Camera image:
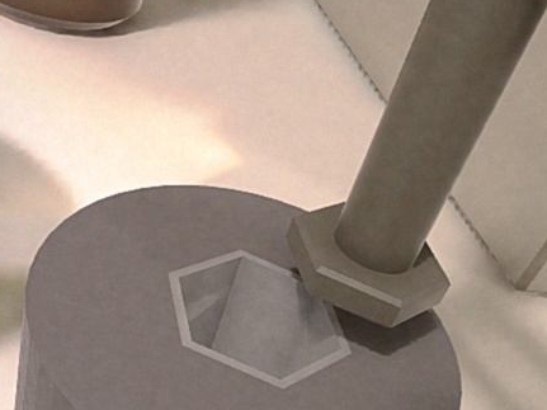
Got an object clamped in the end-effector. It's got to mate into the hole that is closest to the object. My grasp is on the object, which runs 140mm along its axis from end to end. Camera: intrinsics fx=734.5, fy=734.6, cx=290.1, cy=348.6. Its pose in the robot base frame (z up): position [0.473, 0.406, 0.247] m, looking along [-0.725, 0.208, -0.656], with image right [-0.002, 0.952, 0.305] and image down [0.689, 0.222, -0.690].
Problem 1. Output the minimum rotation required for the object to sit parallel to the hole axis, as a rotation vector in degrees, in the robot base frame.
[0, 1, 0]

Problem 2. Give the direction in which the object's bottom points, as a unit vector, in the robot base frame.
[0.02, 0.00, -1.00]

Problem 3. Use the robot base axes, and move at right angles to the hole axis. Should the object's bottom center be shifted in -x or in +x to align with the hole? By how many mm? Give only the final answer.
+x, 7.5 mm

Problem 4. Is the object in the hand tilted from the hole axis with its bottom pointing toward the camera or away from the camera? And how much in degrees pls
toward, 1°

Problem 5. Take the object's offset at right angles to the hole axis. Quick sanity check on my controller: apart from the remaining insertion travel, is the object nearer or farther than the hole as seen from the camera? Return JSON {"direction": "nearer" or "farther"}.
{"direction": "farther"}

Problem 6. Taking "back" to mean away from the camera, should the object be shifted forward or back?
forward

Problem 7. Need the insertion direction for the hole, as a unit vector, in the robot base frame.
[0.00, 0.00, -1.00]

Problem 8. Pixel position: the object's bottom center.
(360, 273)

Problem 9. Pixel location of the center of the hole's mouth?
(259, 313)

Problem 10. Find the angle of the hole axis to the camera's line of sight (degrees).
51°

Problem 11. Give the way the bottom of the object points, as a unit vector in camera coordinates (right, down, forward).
[-0.31, 0.70, 0.64]

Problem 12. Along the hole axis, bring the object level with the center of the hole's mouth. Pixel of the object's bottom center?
(343, 310)

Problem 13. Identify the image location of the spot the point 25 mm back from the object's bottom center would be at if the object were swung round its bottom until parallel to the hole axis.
(411, 169)

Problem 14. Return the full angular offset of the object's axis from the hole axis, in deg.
1°
